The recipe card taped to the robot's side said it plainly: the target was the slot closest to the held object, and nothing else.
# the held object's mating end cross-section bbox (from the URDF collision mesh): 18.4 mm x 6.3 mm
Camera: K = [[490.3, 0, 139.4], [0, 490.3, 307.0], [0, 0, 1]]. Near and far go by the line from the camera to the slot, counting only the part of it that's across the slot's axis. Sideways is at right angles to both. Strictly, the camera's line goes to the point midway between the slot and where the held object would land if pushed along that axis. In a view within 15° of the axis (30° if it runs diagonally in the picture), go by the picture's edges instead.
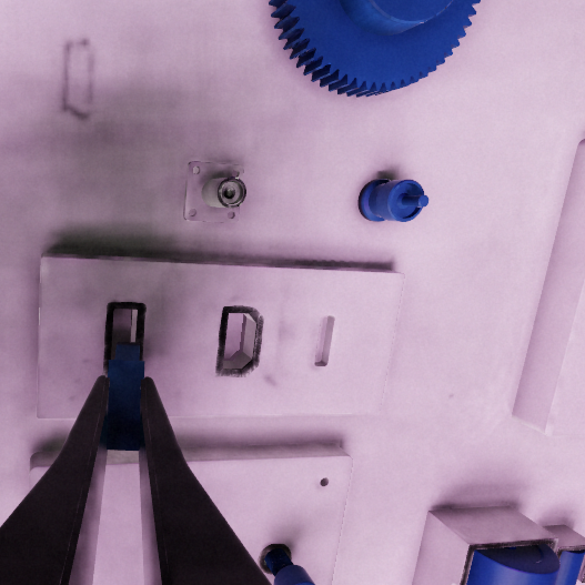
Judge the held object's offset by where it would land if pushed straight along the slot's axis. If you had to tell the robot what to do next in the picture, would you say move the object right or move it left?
I'd say move it right.
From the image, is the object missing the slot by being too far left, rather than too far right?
Yes
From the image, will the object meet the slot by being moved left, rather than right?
No
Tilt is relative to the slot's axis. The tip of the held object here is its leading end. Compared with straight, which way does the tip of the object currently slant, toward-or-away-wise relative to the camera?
Toward the camera
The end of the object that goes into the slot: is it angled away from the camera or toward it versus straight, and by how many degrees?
Toward the camera, 8°
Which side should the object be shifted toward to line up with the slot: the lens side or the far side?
the lens side
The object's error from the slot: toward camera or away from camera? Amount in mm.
Away from camera, 5 mm.
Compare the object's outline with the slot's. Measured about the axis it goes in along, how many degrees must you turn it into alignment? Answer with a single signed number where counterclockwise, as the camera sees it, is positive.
-3 degrees
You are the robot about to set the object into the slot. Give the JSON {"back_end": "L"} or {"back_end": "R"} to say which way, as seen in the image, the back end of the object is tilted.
{"back_end": "L"}
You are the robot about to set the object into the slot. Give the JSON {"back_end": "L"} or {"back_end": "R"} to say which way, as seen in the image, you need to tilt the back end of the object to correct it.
{"back_end": "R"}
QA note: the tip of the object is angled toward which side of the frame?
Right
